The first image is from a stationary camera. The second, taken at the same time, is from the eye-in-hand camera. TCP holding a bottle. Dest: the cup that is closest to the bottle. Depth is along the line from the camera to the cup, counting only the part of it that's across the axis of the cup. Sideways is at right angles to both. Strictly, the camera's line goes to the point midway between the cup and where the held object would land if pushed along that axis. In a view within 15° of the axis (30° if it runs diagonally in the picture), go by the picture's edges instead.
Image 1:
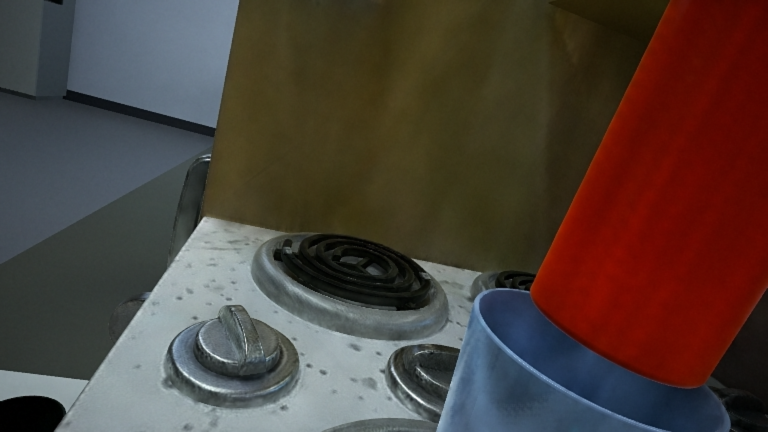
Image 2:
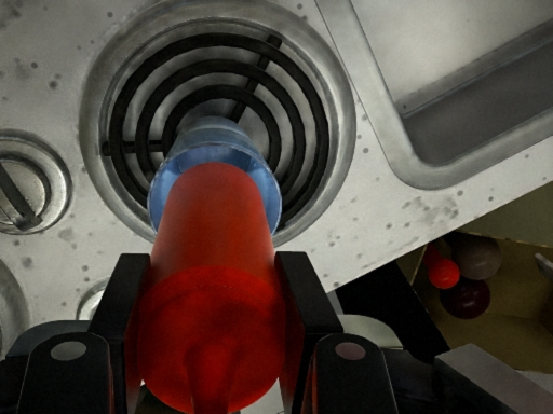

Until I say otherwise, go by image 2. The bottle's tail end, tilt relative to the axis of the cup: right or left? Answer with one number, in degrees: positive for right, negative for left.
-0.6
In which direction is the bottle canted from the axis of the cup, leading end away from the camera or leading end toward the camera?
Away
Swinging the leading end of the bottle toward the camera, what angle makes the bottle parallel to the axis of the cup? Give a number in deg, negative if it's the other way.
4.1
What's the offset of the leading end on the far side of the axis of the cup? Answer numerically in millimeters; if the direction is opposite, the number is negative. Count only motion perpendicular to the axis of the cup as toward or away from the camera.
-2
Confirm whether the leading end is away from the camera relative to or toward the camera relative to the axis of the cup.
Toward
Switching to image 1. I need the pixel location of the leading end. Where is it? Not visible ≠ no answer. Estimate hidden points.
(607, 333)
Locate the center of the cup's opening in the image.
(588, 347)
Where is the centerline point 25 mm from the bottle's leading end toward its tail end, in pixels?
(670, 220)
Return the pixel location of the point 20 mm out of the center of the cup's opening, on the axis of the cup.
(629, 257)
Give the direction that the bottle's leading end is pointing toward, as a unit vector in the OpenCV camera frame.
[-0.34, 0.91, 0.24]
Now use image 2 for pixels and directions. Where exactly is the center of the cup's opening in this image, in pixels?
(215, 207)
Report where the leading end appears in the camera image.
(215, 206)
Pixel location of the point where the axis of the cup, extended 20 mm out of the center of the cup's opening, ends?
(215, 232)
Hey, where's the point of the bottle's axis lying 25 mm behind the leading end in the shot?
(214, 234)
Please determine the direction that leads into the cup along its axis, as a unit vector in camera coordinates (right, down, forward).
[-0.11, -0.41, 0.91]
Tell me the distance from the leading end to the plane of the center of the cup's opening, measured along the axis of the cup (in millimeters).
4 mm
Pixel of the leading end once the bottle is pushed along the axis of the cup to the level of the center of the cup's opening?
(215, 201)
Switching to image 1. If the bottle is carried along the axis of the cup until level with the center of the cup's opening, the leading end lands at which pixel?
(599, 351)
